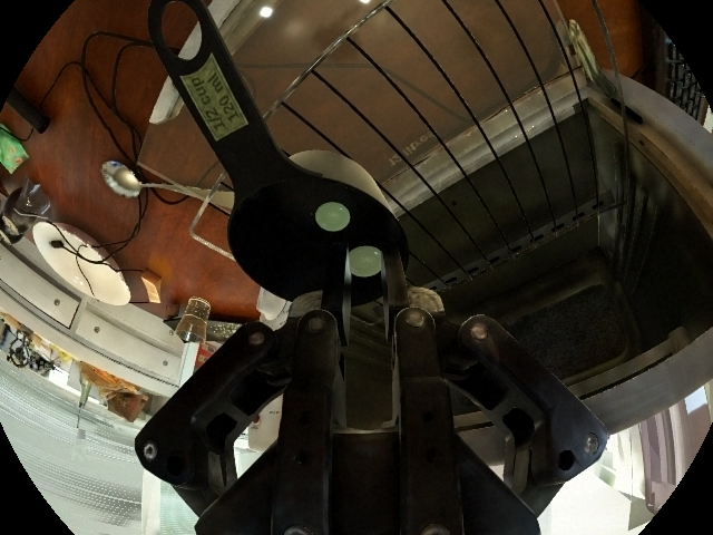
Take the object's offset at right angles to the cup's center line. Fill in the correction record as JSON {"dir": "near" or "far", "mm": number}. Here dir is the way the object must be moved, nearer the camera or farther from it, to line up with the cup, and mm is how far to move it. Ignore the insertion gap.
{"dir": "far", "mm": 7.2}
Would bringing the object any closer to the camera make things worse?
Yes
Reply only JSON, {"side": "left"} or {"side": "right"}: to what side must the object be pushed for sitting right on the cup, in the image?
{"side": "left"}
